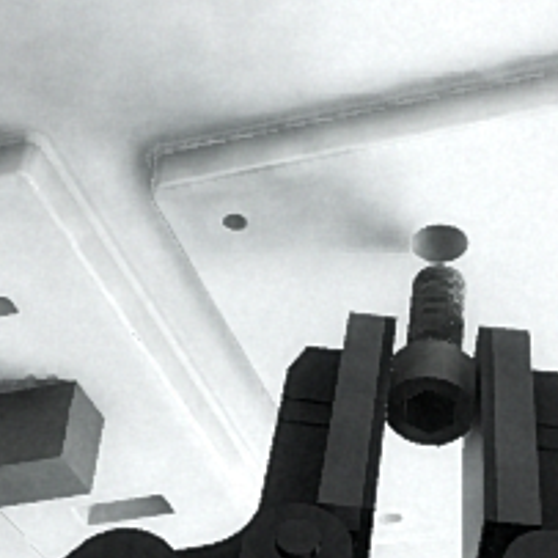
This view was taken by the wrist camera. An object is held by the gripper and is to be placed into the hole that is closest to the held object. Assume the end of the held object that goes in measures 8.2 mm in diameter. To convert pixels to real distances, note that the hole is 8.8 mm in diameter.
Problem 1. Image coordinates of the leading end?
[439, 285]

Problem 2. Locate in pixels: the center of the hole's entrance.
[439, 244]

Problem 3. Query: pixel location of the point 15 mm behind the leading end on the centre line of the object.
[434, 349]

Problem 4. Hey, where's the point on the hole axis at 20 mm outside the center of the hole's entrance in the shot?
[442, 346]

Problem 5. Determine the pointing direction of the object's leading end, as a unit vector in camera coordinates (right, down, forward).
[0.08, -0.56, 0.82]

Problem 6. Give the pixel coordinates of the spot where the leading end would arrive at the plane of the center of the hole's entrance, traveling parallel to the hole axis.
[438, 245]

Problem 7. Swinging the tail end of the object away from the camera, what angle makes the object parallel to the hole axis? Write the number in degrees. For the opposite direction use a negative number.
13

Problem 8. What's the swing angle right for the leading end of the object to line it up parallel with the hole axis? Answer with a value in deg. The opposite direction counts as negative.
-4

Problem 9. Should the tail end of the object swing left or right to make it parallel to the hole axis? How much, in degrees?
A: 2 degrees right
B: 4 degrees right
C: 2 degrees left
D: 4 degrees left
B
